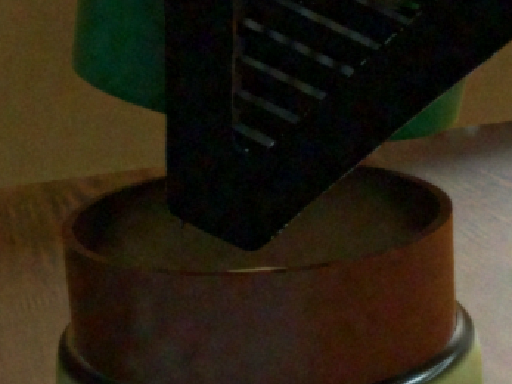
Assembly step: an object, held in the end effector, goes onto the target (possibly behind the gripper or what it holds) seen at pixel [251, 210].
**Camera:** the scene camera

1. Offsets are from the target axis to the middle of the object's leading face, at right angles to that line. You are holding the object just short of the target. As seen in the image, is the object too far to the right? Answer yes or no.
Yes
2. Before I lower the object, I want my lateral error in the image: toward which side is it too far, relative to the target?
The right.
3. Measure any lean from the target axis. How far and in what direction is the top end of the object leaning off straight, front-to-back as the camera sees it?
3° toward the camera
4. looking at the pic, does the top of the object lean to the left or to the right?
right
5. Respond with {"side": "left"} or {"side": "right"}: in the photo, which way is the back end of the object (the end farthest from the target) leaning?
{"side": "right"}
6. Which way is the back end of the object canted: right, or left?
It's canted right.
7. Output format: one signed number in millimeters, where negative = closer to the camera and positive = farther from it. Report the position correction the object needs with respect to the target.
-28.0
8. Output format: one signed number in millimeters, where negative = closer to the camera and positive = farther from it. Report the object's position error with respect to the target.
28.0
